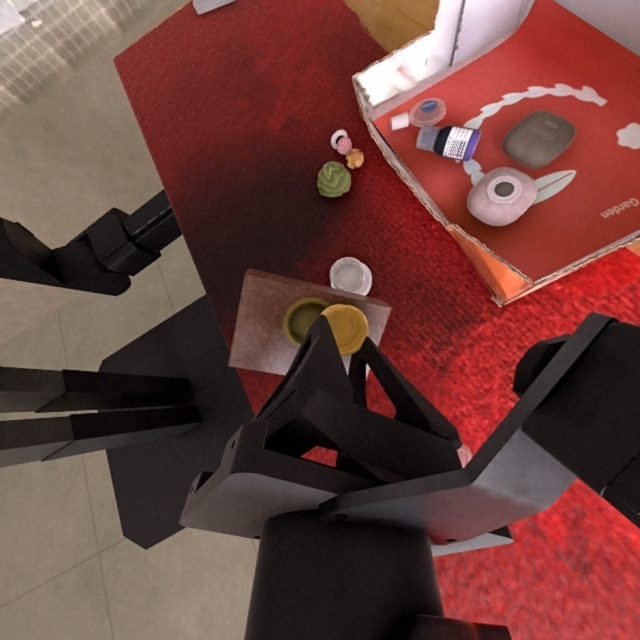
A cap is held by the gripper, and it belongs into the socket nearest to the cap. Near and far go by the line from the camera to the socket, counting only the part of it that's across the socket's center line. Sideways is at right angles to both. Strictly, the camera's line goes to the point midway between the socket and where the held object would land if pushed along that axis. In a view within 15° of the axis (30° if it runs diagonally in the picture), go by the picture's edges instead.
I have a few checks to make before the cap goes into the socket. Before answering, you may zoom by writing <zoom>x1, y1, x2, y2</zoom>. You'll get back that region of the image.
<zoom>250, 200, 410, 360</zoom>
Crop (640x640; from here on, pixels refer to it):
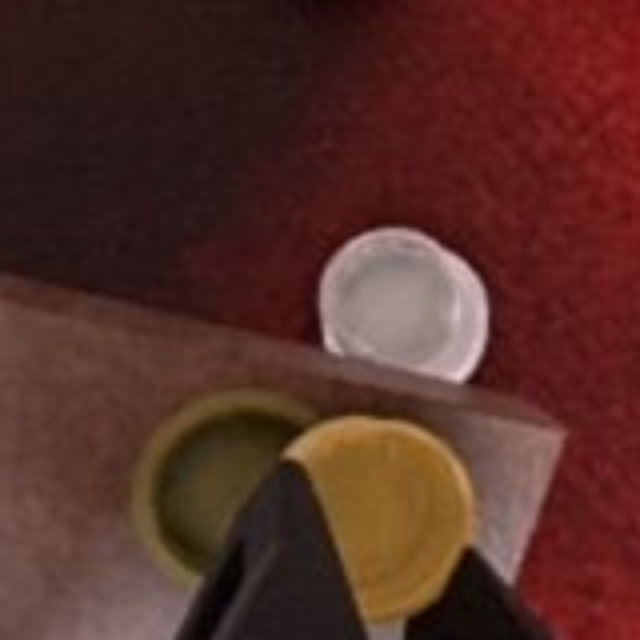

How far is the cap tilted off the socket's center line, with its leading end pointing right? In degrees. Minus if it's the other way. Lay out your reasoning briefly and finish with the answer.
Leading end at (350,506)
10 mm back along its center line: (371,520)
If it were straight, that would be at (362,529)
The difference has a component of 11.0 px right
At about 6.48 px/mm, that's 11.0 / 6.48 = 1.7 mm
Its tail end leans asin(1.7 / 10) = 10° that way, so its leading end points left
=> -10

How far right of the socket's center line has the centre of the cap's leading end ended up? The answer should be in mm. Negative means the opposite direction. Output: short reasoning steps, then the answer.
Leading end at (350,506), socket at (243,499)
Gap along the axis ≈ 12.9 mm
Pushed straight in, it lands at (336,481)
Its miss has a component of 92.7 px right
Scale that way ≈ 5.77 px/mm
Offset = 92.7 / 5.77 = 16.1 mm
=> 16.1

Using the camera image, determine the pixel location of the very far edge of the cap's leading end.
(382,585)

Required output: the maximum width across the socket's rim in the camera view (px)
187 px

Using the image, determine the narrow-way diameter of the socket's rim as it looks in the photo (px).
174 px

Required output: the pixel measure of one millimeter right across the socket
5.8

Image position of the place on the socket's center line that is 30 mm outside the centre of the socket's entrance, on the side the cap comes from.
(263,568)

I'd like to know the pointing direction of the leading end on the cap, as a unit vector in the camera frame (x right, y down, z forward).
[-0.25, -0.19, 0.95]
